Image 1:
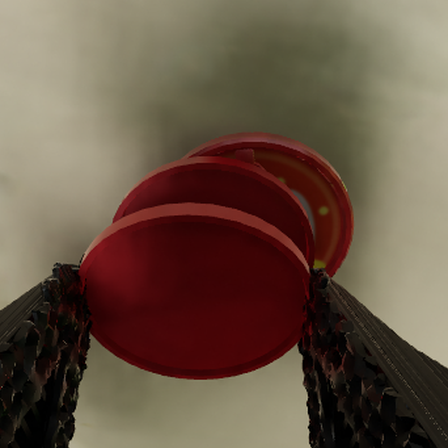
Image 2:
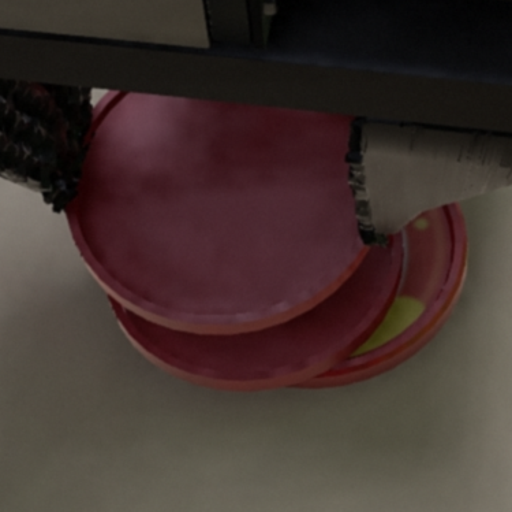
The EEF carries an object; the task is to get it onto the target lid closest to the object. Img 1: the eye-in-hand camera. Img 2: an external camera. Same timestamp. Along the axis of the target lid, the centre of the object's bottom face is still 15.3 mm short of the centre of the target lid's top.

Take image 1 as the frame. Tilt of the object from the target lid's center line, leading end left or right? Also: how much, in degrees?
left, 4.0 deg
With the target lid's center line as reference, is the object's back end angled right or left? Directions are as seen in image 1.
right
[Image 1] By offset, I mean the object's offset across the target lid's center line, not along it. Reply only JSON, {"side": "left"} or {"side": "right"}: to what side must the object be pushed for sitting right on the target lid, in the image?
{"side": "right"}
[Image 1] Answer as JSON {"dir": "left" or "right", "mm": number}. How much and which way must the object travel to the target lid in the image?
{"dir": "right", "mm": 2.2}
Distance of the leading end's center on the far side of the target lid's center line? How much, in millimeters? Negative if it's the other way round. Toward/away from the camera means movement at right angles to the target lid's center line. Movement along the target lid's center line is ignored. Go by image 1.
-0.1
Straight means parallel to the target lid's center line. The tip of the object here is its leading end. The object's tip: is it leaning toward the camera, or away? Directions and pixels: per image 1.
toward
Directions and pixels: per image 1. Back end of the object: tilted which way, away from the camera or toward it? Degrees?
Away from the camera, 5.7°
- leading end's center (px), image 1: [194, 296]
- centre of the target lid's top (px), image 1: [210, 258]
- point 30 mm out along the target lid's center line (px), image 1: [198, 347]
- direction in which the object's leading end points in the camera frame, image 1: [-0.01, -0.45, 0.90]
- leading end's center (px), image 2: [225, 190]
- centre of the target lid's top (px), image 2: [250, 247]
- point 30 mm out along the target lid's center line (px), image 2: [225, 135]
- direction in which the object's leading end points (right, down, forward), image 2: [0.15, 0.37, 0.92]
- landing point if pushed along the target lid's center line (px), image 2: [237, 244]
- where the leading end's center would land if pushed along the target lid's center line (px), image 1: [201, 256]
